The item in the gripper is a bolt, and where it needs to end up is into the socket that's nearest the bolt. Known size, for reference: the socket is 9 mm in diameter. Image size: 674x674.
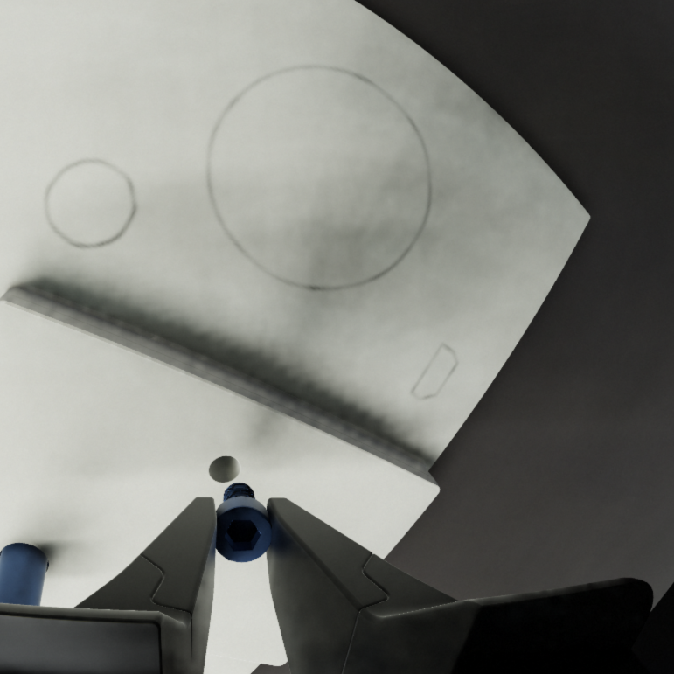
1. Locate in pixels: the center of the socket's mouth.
(224, 469)

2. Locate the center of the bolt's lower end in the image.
(238, 496)

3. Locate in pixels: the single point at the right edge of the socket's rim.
(240, 465)

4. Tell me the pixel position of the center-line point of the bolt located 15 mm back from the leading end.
(240, 515)

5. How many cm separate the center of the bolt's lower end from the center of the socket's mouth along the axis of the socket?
1.47 cm

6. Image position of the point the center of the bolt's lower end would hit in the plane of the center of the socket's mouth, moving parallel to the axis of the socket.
(230, 465)

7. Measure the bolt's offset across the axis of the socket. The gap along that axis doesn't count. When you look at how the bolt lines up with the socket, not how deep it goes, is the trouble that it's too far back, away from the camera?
No

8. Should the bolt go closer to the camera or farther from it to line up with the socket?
Farther

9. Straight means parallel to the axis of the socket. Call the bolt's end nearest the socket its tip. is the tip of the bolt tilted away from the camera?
yes

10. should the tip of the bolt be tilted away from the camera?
no

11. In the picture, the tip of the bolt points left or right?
right

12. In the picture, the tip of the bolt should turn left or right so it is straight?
left

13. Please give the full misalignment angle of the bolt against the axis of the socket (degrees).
23
